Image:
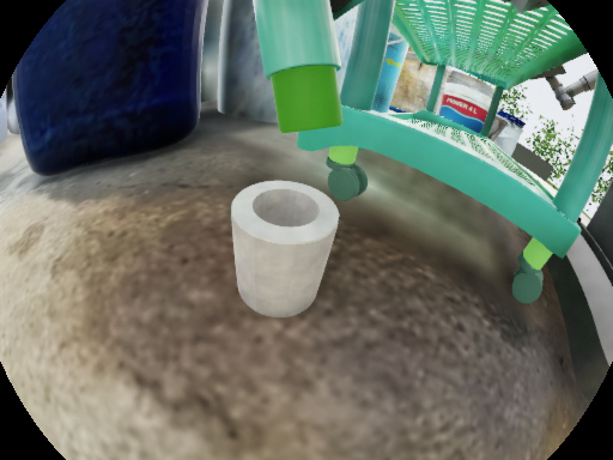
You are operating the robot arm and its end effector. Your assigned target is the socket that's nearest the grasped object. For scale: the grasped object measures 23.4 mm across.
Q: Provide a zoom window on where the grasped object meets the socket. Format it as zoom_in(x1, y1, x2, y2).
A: zoom_in(160, 0, 530, 370)
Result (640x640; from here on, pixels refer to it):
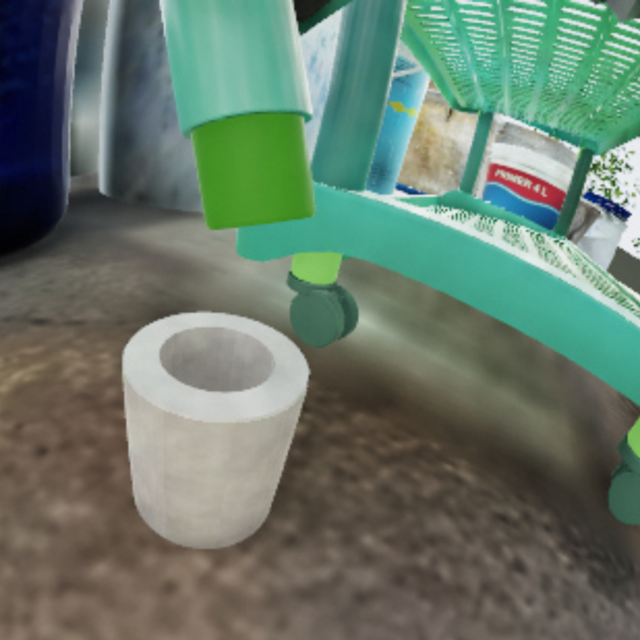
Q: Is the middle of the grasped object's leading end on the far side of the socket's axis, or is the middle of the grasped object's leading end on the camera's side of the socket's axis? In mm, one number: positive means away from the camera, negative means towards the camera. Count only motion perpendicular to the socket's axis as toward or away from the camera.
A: 3.0
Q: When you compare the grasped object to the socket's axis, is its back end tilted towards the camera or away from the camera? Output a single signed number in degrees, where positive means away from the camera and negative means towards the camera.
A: 11
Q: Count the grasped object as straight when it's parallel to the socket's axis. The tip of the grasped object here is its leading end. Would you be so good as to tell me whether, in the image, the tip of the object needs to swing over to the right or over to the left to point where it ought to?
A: It needs to swing 17° over to the left.
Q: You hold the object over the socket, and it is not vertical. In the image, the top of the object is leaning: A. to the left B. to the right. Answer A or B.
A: A
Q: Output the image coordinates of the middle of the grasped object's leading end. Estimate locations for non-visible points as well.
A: (261, 221)
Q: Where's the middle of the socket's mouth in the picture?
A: (217, 355)
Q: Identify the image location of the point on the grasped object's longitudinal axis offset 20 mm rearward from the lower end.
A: (245, 116)
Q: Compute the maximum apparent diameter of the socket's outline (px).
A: 117
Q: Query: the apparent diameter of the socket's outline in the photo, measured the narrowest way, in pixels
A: 65
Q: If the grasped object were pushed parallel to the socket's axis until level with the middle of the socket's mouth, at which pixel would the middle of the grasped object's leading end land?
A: (240, 350)
